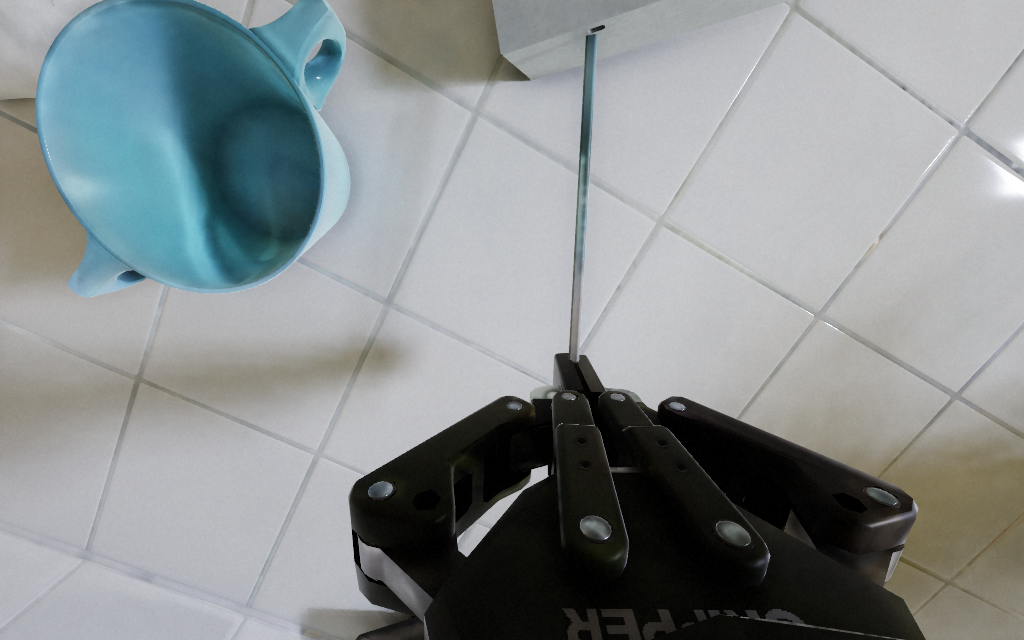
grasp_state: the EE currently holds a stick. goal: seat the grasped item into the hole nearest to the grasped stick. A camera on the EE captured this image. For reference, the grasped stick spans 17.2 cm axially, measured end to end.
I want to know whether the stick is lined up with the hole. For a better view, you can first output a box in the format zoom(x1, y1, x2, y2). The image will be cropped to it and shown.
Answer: zoom(520, 10, 650, 140)
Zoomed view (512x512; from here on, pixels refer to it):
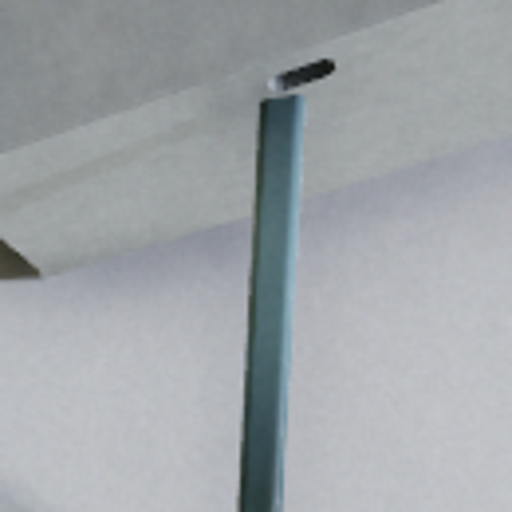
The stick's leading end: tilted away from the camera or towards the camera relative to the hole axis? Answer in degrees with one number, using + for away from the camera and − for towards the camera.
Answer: 12
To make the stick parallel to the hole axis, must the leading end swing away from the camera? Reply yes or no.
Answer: no
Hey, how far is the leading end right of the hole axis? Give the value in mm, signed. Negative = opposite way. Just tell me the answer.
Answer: -2
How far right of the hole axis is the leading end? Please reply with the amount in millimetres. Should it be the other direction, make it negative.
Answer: -2
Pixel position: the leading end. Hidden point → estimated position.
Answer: [282, 104]
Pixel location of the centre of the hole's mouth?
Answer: [301, 75]
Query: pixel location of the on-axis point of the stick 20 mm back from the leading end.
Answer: [270, 326]
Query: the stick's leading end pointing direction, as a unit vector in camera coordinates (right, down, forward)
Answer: [0.03, -0.99, -0.12]
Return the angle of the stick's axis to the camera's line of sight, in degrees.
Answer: 61
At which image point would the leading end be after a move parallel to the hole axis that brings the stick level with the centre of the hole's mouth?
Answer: [280, 89]
